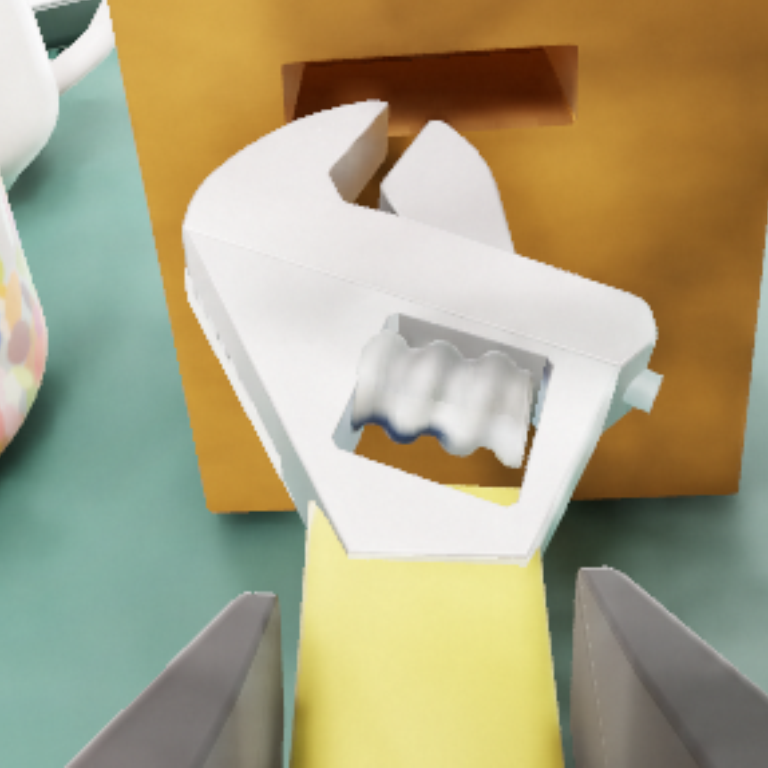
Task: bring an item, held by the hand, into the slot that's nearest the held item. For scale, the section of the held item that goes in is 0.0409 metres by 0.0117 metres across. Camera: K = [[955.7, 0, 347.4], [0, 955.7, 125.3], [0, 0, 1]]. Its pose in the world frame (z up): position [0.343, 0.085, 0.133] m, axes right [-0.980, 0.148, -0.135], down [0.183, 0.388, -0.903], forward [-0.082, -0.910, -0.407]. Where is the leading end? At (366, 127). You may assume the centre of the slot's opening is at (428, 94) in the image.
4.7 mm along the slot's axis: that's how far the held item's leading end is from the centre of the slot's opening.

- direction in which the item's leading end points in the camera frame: [0.04, -0.61, 0.79]

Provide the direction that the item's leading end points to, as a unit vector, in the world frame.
[-0.21, -0.95, 0.23]

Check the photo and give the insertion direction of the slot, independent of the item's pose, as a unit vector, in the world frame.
[-0.19, -0.98, 0.00]
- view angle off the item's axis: 38°

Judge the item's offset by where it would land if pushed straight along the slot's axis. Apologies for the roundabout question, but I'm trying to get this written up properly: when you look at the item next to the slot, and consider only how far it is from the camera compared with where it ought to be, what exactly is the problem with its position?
It's too far from the camera

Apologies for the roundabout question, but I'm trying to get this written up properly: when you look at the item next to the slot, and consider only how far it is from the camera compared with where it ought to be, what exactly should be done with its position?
Move it closer to the camera

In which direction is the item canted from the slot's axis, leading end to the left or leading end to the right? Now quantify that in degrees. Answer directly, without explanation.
1° right
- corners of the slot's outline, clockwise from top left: (277, 63), (578, 42), (577, 124), (287, 142)
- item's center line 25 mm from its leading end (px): (361, 257)
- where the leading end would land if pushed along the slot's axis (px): (366, 113)

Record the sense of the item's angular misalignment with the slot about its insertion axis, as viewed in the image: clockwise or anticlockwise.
clockwise

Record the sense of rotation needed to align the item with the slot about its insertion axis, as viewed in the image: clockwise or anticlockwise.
anticlockwise
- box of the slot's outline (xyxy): [277, 42, 578, 142]

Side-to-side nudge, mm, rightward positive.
9 mm

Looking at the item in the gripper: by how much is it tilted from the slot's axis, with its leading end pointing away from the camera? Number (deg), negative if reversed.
-13

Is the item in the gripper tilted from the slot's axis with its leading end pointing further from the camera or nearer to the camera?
nearer
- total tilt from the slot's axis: 13°
